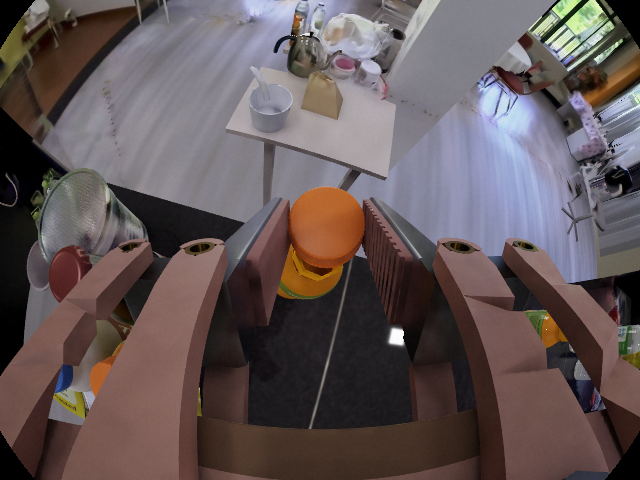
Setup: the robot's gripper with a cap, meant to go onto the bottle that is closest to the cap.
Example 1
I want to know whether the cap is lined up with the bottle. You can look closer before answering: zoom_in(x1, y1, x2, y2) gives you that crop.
zoom_in(250, 170, 380, 300)
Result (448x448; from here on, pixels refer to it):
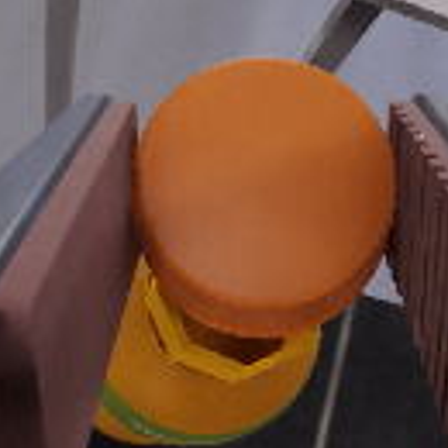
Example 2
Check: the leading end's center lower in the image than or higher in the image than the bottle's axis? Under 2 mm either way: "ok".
higher
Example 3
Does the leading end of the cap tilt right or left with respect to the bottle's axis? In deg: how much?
13 deg right
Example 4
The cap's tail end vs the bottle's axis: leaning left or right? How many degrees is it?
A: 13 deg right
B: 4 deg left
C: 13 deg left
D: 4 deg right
C
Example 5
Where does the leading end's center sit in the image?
[263, 214]
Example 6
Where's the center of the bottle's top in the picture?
[246, 285]
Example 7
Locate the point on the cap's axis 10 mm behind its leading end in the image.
[263, 193]
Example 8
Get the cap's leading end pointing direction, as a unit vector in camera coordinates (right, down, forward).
[0.02, 0.22, 0.98]
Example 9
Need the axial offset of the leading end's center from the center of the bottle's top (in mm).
17.7
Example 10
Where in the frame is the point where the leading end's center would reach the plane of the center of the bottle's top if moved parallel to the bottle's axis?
[235, 243]
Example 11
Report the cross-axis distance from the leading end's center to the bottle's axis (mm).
6.3
